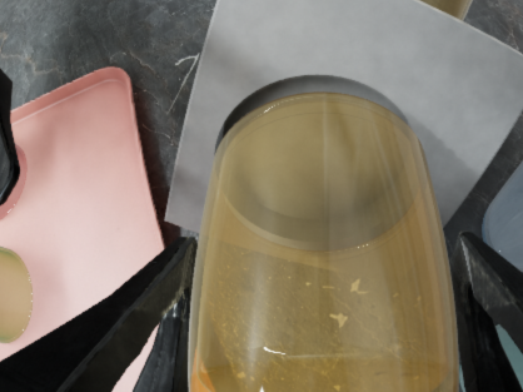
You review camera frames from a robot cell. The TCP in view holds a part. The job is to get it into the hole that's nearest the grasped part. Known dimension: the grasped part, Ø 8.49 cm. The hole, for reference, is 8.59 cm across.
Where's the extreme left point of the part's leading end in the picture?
[214, 186]

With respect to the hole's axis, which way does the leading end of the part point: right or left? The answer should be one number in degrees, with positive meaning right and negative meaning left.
0

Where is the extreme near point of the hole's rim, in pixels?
[314, 74]

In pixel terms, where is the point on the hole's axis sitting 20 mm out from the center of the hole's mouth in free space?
[316, 203]

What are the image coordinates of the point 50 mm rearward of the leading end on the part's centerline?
[322, 297]

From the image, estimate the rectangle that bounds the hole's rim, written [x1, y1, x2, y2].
[214, 75, 418, 241]

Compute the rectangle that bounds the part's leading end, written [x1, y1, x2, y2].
[212, 90, 425, 253]

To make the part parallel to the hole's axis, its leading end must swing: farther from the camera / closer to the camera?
Farther

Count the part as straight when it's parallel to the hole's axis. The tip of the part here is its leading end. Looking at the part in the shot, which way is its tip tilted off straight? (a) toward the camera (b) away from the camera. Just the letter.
a

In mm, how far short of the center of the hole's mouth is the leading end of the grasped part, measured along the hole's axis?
10.1 mm

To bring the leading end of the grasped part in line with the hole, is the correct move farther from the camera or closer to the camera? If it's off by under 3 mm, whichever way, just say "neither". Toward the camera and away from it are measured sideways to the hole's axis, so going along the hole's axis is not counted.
neither

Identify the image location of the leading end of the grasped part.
[320, 187]

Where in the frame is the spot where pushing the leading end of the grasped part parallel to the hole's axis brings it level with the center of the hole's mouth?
[319, 172]

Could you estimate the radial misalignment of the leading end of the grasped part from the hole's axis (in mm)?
1.4 mm
